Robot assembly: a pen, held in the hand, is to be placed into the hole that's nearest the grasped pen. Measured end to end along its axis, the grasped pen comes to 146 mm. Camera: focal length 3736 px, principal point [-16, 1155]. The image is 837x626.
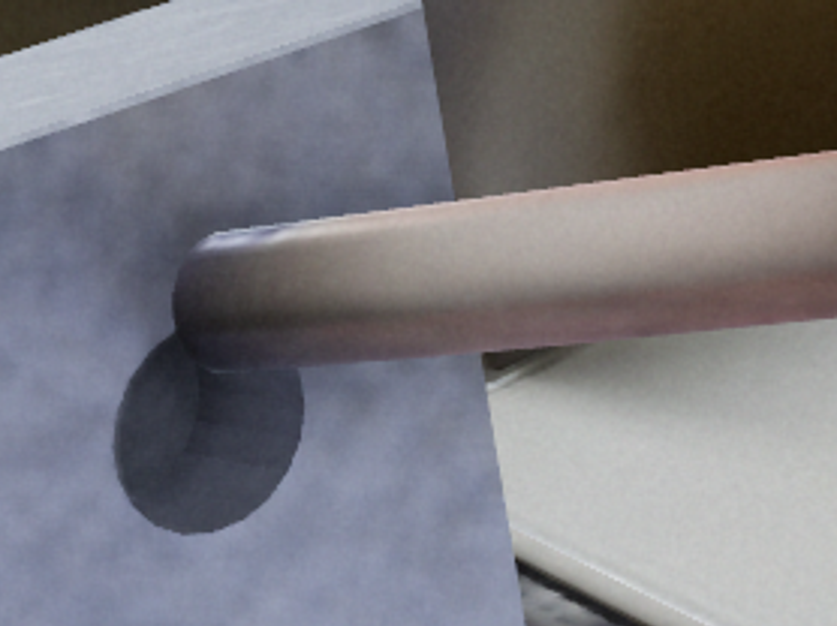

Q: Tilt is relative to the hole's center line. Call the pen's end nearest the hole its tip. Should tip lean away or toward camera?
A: away

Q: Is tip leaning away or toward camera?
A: toward

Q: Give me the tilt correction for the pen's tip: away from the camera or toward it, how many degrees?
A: Away from the camera, 10°

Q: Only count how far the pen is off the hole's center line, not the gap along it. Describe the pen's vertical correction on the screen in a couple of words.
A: Move it down

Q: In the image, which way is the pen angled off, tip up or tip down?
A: Tip down

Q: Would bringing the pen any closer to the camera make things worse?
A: Yes
